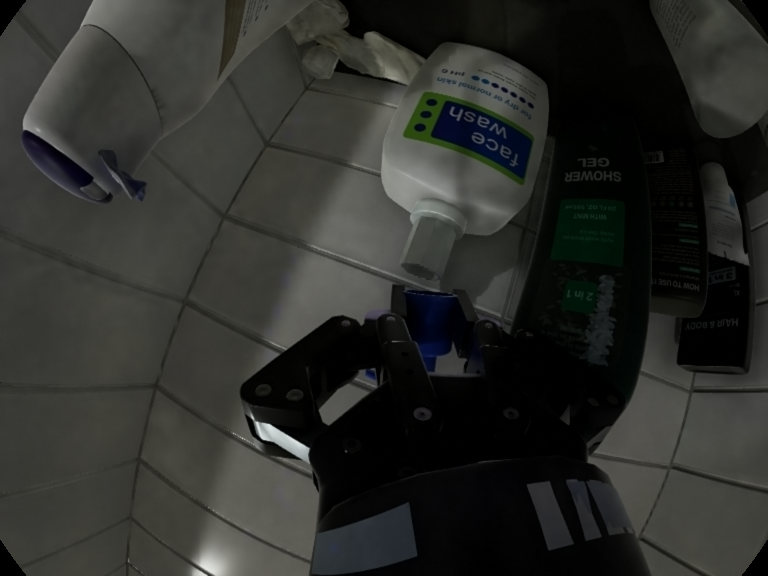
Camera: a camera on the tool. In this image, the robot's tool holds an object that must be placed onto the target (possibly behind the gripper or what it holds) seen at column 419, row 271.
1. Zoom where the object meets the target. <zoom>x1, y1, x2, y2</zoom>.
<zoom>350, 230, 510, 390</zoom>
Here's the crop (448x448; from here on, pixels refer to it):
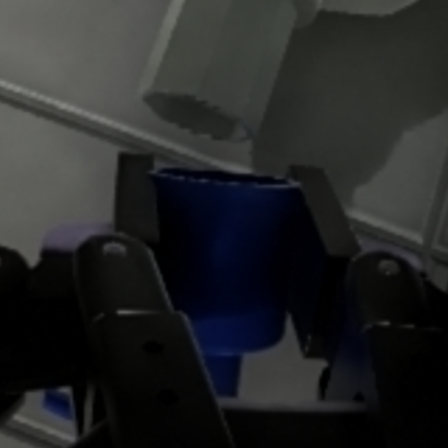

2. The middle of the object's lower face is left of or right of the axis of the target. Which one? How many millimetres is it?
Right, 9.2 mm

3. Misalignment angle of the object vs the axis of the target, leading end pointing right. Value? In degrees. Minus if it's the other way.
-15

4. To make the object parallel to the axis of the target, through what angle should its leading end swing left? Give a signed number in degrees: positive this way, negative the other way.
-15

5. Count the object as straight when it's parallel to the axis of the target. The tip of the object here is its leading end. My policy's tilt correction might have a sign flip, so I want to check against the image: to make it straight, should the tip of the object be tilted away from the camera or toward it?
The tip should be tilted away from the camera.

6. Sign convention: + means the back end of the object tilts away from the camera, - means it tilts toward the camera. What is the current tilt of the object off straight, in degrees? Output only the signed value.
+18
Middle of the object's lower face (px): [224, 176]
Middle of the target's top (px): [194, 116]
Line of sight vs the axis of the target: 74°
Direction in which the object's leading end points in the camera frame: [0.07, -0.99, -0.07]
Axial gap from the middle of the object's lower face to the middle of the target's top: 9.8 mm
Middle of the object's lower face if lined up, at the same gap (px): [177, 162]
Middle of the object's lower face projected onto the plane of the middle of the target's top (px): [240, 129]
